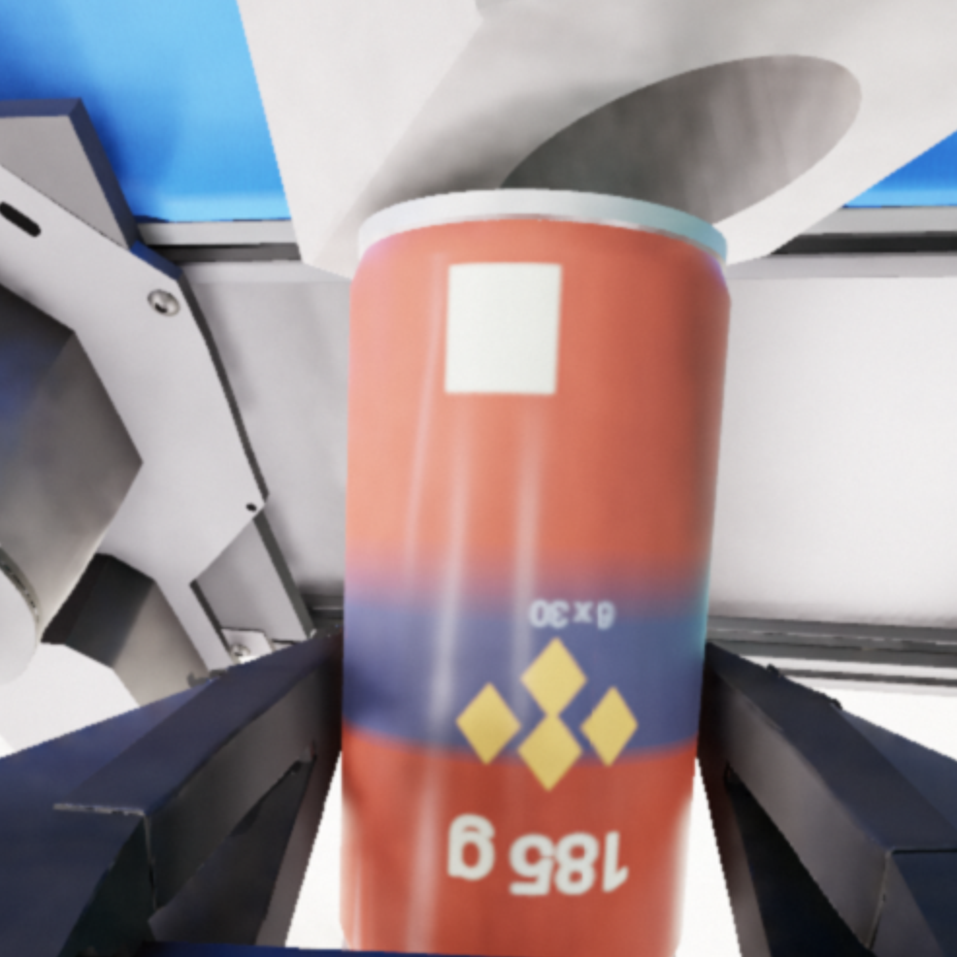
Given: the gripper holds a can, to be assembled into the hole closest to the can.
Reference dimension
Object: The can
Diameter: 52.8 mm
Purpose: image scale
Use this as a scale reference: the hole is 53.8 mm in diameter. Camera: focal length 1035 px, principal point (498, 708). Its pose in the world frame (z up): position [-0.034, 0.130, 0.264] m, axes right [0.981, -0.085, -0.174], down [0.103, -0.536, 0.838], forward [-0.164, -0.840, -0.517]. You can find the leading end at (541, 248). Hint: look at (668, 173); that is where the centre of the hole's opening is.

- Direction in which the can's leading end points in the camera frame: [0.04, -0.98, -0.17]
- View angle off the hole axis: 68 degrees
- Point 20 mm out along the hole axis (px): (701, 309)
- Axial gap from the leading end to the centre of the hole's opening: 8.1 mm
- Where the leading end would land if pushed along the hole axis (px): (527, 191)
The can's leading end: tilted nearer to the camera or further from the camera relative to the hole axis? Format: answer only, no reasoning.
Nearer
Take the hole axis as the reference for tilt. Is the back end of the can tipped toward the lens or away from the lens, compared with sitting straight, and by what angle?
Away from the lens, 4°
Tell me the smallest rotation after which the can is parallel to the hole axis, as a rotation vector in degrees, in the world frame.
[-4, 13, 12]
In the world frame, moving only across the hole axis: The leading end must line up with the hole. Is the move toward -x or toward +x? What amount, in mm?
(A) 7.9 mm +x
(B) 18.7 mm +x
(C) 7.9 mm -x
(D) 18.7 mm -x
B
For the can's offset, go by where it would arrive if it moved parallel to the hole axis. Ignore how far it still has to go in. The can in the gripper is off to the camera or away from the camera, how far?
To the camera, 9.9 mm.
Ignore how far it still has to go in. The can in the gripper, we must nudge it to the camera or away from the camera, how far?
Away from the camera, 9.9 mm.
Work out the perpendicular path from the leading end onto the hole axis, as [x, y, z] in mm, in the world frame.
[18.7, -3.6, -10.9]
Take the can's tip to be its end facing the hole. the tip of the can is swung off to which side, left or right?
right
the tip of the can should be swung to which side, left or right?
left
